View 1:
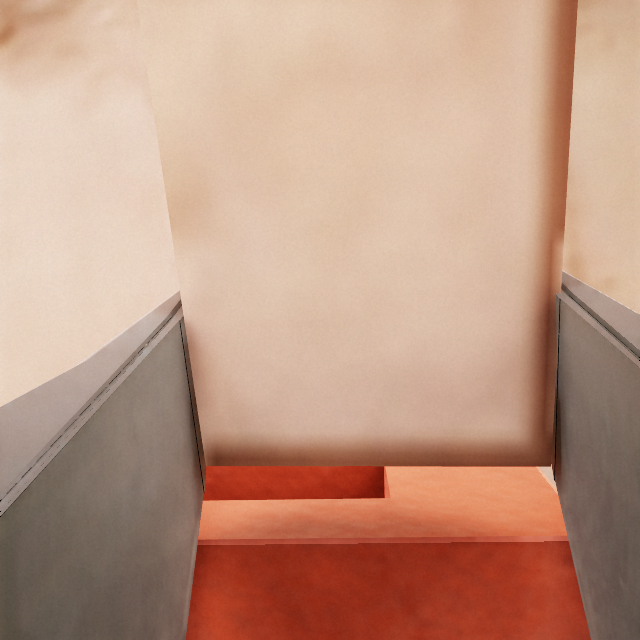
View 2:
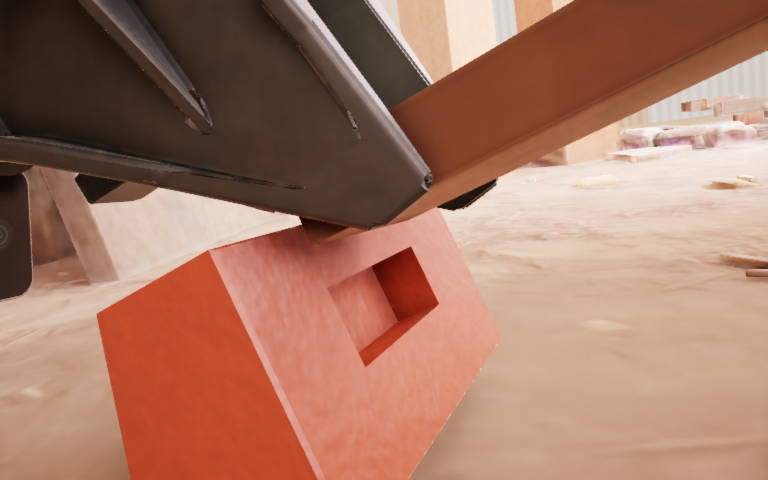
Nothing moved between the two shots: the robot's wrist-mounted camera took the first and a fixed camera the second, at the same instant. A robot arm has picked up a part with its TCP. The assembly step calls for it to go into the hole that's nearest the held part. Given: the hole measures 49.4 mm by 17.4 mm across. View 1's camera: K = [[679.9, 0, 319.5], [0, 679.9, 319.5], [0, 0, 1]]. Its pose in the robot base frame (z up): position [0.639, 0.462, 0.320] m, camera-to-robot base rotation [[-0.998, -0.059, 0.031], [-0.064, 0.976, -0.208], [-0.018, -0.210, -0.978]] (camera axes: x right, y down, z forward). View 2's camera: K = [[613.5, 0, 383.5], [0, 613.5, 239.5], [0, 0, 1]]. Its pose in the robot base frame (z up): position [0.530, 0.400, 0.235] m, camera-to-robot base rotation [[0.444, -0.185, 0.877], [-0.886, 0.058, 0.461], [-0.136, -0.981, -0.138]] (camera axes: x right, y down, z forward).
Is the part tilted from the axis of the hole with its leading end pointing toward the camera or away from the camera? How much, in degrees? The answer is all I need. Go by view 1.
1 degree toward
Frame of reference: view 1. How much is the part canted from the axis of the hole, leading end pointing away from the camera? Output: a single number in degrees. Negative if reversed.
-1
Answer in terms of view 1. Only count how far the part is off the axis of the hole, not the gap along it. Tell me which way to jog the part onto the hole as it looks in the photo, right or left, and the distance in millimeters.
Left, 20.2 millimeters
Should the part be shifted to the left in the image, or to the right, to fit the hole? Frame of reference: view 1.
It should be shifted to the left.
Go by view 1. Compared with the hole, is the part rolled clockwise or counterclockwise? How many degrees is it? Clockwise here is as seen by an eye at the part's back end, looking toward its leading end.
2 degrees clockwise
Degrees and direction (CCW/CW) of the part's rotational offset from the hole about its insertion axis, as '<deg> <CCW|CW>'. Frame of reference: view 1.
2 CW
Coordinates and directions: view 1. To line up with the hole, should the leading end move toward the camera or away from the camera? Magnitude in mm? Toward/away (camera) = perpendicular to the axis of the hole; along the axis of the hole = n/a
23.1 mm away
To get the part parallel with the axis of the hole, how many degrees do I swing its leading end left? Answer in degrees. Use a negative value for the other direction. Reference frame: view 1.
1
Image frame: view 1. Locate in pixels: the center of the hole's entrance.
(241, 479)
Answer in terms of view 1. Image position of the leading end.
(375, 454)
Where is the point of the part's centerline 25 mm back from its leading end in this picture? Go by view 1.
(367, 268)
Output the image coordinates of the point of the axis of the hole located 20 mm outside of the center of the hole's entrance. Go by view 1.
(235, 363)
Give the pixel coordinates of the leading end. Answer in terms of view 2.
(351, 202)
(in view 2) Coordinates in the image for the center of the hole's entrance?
(391, 297)
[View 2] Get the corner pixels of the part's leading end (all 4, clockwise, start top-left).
(279, 174), (380, 171), (403, 222), (311, 246)
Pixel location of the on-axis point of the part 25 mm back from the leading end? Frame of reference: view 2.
(465, 143)
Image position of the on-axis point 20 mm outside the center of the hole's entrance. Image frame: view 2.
(466, 263)
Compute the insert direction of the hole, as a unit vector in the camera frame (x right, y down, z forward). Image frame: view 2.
[-0.82, 0.41, 0.41]
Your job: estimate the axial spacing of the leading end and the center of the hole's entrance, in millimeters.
11.7
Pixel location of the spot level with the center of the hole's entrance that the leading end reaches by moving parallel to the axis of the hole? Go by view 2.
(305, 227)
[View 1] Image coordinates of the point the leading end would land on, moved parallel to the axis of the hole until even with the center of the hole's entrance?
(376, 536)
